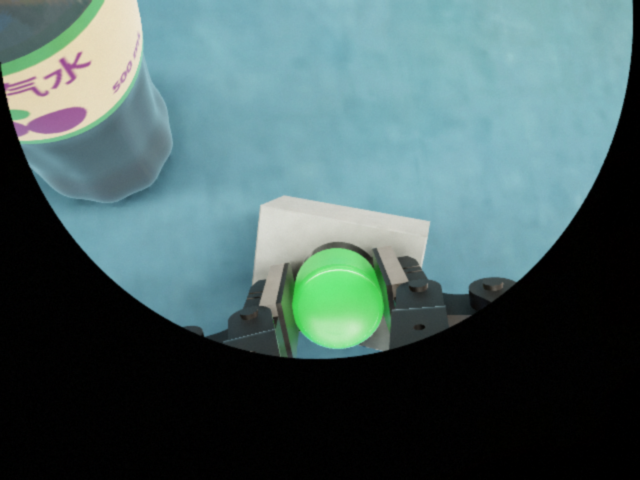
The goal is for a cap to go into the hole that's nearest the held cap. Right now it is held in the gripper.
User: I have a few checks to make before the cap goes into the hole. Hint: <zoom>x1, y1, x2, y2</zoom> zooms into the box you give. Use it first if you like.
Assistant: <zoom>280, 200, 450, 370</zoom>
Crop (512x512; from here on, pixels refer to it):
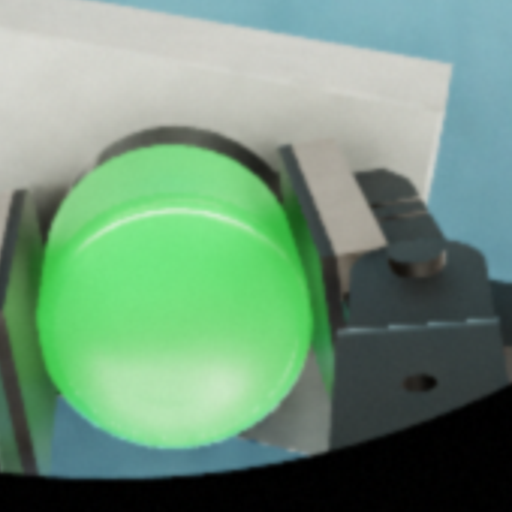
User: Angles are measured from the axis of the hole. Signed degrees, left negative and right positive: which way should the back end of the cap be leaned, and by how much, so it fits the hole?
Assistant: -14°
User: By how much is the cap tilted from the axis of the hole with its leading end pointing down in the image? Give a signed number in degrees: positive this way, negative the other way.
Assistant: -4
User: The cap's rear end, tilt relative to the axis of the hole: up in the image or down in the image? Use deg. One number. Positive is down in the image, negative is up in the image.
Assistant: 4
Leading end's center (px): [170, 264]
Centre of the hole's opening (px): [180, 249]
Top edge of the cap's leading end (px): [171, 145]
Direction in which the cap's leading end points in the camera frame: [0.01, -0.28, 0.96]
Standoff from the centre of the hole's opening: 7 mm
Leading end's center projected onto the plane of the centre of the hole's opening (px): [181, 248]
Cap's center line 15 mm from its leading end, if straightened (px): [142, 305]
